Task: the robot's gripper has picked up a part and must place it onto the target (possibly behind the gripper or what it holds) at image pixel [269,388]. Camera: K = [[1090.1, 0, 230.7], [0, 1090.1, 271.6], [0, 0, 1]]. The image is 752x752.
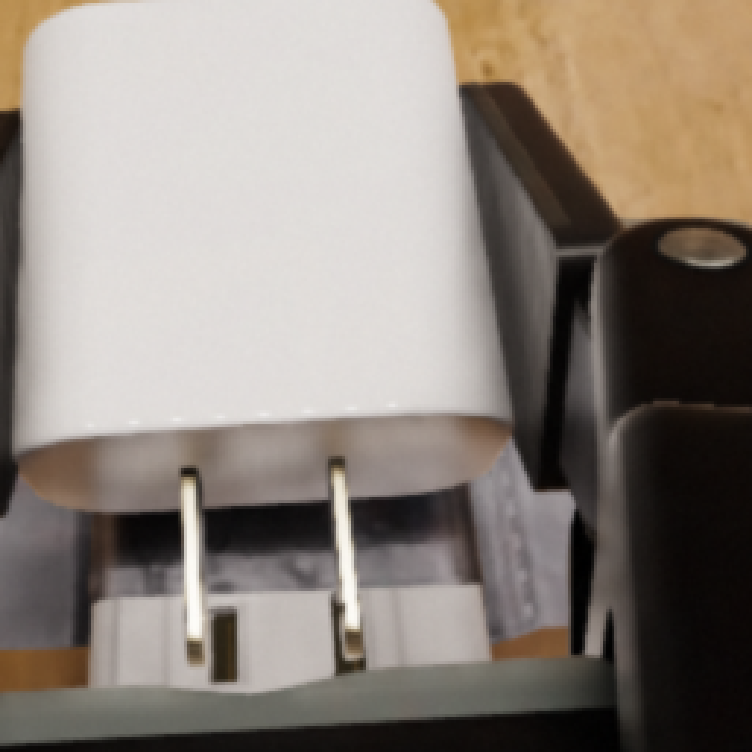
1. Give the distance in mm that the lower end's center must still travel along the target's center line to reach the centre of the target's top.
11.8 mm
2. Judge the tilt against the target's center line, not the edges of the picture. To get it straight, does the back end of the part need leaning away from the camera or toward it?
Away from the camera
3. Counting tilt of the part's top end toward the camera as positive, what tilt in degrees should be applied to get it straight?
-10°
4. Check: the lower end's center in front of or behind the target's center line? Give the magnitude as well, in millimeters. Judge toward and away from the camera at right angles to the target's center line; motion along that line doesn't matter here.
behind, 3.0 mm
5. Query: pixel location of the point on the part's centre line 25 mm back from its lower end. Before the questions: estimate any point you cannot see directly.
[244, 201]
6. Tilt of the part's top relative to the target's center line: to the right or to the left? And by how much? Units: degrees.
right, 3°
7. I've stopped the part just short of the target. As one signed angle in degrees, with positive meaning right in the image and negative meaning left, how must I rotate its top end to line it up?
-3°
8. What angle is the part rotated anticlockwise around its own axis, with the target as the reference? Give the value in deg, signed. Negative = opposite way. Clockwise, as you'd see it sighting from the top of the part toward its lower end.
+1
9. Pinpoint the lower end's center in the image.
[254, 312]
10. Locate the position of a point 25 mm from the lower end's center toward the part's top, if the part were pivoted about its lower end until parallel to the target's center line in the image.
[220, 164]
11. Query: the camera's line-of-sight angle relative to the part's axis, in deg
23°
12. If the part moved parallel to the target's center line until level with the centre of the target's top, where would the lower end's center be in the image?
[266, 366]
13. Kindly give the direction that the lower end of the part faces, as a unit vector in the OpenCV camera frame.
[0.05, 0.42, 0.91]
